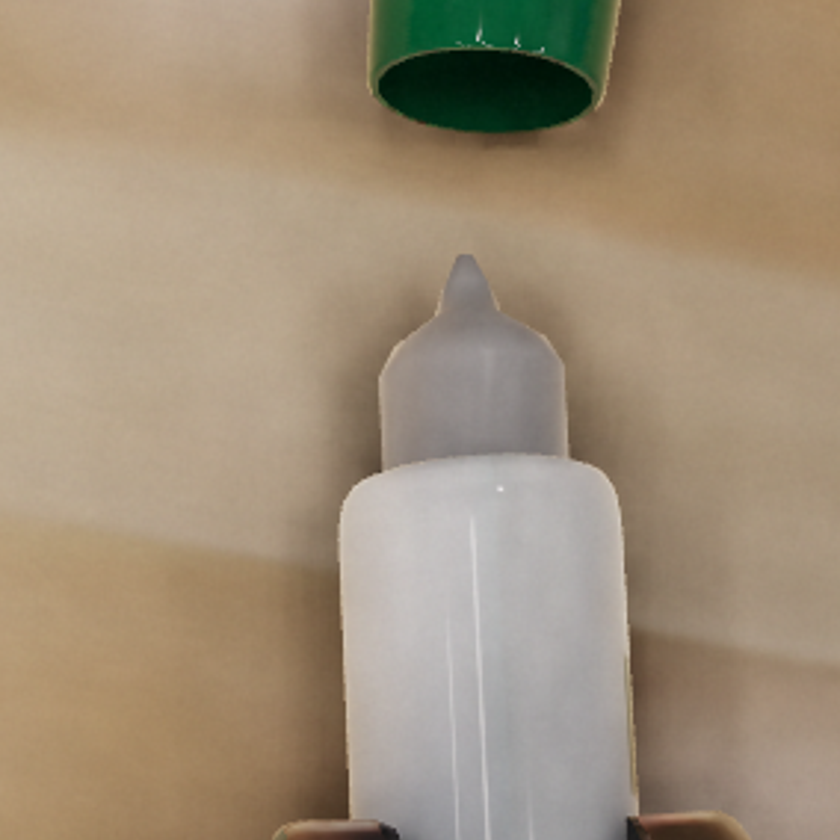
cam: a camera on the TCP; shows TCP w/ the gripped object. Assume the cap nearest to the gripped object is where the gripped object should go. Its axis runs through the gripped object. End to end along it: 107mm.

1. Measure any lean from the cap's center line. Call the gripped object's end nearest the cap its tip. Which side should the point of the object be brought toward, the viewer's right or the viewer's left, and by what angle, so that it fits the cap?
The viewer's right, 8.3°
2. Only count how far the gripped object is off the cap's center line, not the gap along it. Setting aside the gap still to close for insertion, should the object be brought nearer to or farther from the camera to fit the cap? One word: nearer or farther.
nearer
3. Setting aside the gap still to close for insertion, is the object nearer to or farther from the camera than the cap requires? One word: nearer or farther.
farther
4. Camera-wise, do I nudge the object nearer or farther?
nearer
